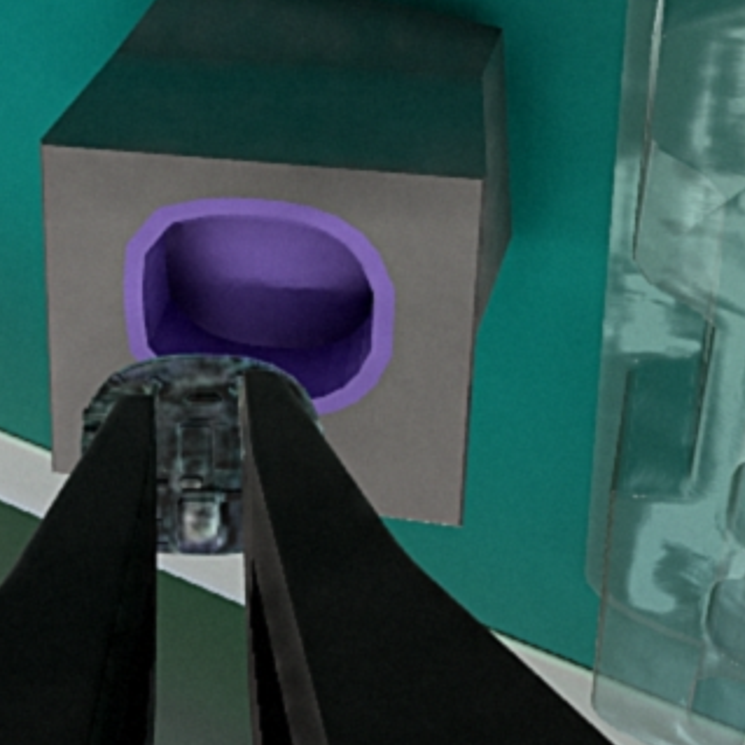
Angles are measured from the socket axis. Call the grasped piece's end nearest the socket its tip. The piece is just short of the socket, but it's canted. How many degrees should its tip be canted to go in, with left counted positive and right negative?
-9°
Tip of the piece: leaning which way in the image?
Left
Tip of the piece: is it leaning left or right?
Left.
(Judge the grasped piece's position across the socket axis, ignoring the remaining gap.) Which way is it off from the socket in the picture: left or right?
Left
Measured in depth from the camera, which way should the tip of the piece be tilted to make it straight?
Toward the camera
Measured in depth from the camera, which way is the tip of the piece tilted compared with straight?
Away from the camera
